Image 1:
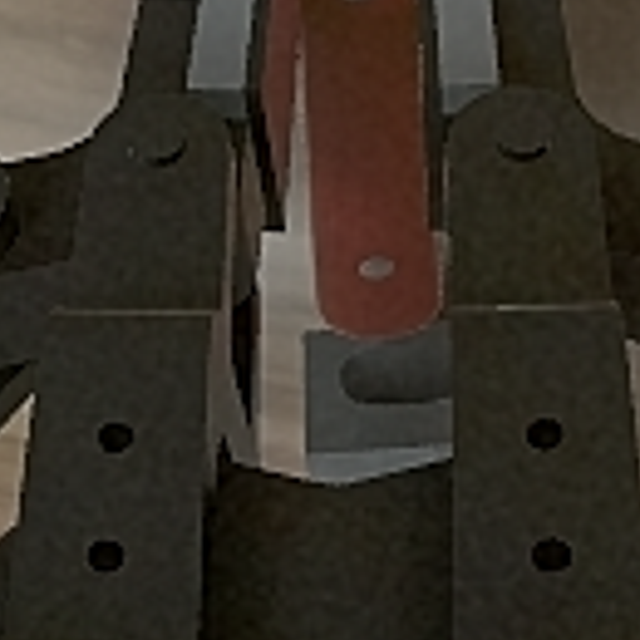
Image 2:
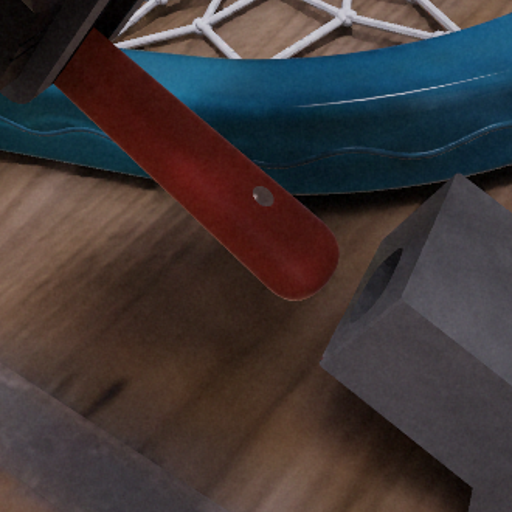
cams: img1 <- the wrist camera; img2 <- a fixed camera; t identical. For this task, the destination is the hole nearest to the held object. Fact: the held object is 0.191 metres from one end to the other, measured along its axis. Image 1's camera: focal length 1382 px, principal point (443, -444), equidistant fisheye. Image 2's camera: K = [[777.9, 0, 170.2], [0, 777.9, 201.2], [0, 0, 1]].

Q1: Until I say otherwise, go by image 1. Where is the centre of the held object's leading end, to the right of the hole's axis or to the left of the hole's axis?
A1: Left

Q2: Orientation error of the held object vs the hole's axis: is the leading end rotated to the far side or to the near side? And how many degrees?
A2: Far side, 5°

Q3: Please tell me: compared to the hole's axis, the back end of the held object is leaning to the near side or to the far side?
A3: Near side

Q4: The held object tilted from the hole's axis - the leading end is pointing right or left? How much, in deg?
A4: Left, 1°

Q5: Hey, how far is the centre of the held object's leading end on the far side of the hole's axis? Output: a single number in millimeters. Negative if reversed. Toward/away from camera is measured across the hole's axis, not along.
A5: 4
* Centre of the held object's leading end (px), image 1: (380, 322)
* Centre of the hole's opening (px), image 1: (405, 373)
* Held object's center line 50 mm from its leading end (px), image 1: (362, 70)
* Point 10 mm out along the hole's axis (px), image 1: (401, 329)
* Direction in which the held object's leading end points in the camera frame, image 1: [0.01, 0.93, 0.37]
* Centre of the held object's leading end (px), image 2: (326, 281)
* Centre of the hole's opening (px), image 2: (376, 284)
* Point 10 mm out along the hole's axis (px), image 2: (331, 249)
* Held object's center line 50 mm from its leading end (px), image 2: (119, 92)
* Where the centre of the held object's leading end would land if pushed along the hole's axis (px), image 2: (357, 306)
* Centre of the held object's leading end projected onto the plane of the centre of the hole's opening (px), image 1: (384, 352)
